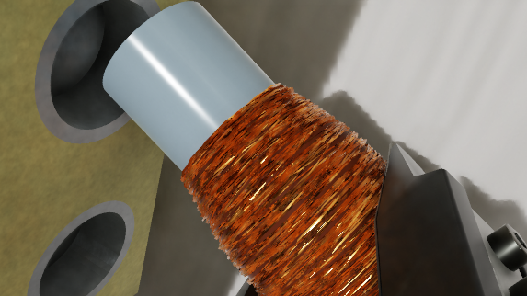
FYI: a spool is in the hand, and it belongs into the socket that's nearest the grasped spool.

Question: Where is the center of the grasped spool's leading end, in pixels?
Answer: (155, 49)

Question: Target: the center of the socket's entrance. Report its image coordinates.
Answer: (107, 67)

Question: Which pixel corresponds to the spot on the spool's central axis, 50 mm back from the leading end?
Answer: (331, 236)

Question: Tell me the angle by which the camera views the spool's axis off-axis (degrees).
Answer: 69°

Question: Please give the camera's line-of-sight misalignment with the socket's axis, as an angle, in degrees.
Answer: 53°

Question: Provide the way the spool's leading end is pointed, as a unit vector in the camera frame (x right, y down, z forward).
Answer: [-0.68, -0.73, -0.04]

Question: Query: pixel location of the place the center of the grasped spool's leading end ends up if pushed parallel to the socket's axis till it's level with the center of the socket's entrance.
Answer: (126, 34)

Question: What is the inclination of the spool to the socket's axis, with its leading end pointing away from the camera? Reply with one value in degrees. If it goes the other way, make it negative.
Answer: -12

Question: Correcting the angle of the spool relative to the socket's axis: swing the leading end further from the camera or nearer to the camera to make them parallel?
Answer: Further

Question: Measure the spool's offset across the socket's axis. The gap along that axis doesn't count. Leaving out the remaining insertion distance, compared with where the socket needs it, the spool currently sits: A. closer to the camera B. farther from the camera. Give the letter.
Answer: B

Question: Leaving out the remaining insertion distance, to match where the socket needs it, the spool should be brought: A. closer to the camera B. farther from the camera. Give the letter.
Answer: A

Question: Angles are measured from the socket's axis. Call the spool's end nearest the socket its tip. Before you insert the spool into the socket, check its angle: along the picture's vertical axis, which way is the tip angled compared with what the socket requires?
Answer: Up

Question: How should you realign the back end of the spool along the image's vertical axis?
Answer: Tilt it up
